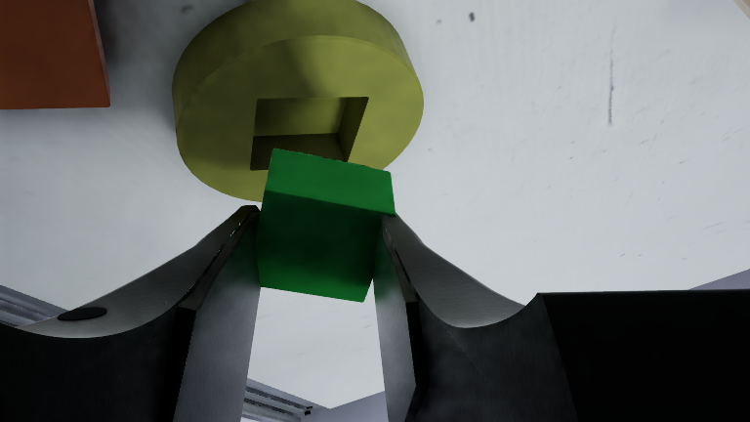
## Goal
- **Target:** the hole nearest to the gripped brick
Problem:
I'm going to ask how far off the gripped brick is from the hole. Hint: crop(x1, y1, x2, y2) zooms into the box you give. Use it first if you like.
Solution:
crop(130, 0, 430, 300)
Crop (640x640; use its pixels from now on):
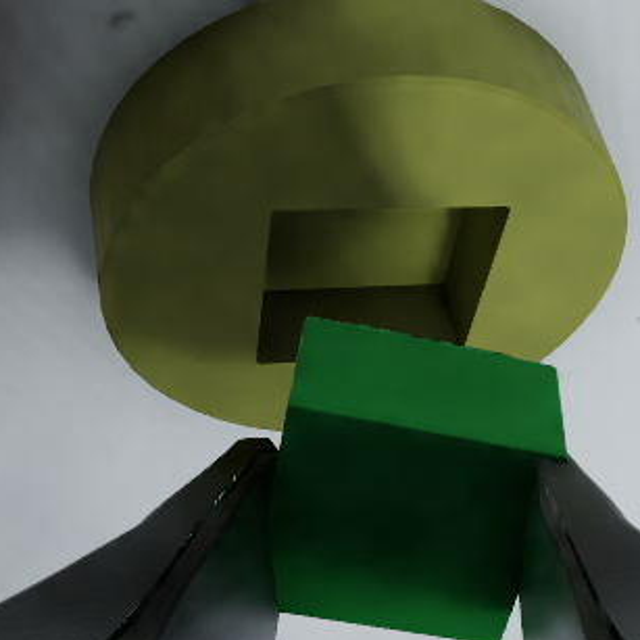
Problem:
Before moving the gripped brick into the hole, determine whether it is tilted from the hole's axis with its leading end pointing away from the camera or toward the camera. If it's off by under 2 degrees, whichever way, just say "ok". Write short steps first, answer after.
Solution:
If it were straight, the gripped brick would be seen about 58° from end-on
It's seen about 36° from end-on
Its back end leans 58 - 36 = 22° toward the camera, so its leading end points away from the camera
Answer: Away
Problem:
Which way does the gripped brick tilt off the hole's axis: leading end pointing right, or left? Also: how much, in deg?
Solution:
Right, 10 degrees
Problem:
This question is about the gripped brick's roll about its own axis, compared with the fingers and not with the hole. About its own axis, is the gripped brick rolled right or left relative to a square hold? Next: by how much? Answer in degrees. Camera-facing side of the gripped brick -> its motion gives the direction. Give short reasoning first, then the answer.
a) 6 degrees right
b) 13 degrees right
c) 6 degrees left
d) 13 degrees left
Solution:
Across its leading end, its midline runs from (311, 399) to (504, 436)
Square in the fingers, that would run from (310, 418) to (508, 418)
So it's rolled about 13° right
Answer: b
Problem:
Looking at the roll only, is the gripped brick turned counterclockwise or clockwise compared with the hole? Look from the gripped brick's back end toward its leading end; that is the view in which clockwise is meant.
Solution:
Clockwise
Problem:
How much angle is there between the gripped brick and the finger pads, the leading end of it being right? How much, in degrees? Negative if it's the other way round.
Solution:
0
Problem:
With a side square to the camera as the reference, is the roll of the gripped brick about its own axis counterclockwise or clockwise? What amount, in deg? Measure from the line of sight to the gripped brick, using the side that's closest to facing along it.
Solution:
Clockwise, 9 degrees
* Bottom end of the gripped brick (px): (409, 418)
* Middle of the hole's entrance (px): (377, 289)
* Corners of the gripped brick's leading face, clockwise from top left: (327, 315), (530, 357), (481, 508), (296, 475)
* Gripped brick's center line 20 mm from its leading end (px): (404, 515)
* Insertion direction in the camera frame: [-0.26, -0.83, 0.49]
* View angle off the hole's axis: 51 degrees
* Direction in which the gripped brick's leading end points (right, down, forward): [-0.04, -0.61, 0.79]
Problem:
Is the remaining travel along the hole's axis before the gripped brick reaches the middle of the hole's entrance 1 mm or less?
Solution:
No
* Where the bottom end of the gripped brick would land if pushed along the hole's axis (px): (376, 289)
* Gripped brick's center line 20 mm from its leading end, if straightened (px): (443, 548)
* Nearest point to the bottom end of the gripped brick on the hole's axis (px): (411, 418)
